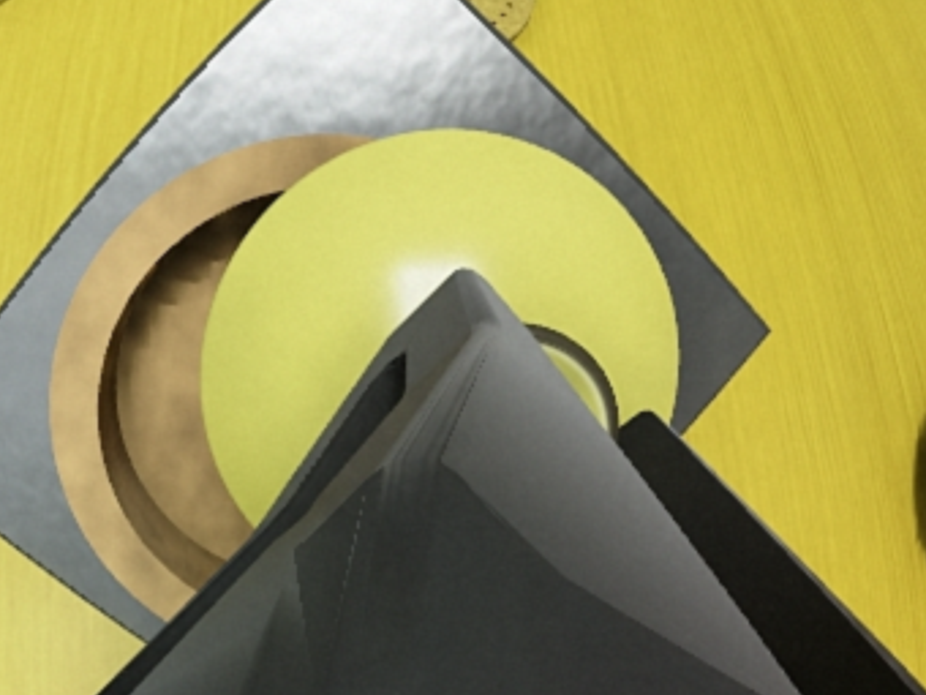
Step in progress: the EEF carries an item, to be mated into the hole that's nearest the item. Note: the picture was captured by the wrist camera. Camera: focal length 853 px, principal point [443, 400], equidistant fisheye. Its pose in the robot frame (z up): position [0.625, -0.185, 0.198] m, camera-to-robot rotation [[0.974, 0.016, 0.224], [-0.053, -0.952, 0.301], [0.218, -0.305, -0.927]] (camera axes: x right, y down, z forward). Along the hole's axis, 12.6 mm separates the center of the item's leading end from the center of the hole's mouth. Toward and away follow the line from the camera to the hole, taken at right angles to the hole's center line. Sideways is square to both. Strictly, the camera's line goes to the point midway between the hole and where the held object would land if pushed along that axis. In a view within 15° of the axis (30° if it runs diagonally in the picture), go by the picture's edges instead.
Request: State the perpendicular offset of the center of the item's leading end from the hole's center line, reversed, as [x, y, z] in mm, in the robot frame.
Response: [-17.4, -8.7, -5.4]

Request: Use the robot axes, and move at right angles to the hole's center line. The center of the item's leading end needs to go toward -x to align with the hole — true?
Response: yes

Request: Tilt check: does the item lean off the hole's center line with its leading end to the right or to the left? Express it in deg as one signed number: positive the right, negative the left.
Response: 0

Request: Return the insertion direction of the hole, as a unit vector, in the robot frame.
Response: [0.00, 0.53, -0.85]

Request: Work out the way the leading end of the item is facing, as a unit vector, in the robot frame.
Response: [0.01, 0.53, -0.85]

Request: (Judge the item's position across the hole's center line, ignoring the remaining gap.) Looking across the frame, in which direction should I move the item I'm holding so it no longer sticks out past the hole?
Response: To the left.

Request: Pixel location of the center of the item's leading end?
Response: [451, 380]

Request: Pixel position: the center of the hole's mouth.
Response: [328, 421]

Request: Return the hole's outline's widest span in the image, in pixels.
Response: 453

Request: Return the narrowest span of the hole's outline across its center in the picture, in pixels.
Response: 436

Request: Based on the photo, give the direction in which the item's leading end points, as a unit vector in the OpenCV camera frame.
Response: [-0.21, -0.24, 0.95]

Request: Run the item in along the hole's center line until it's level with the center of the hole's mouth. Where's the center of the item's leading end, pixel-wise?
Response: [434, 364]
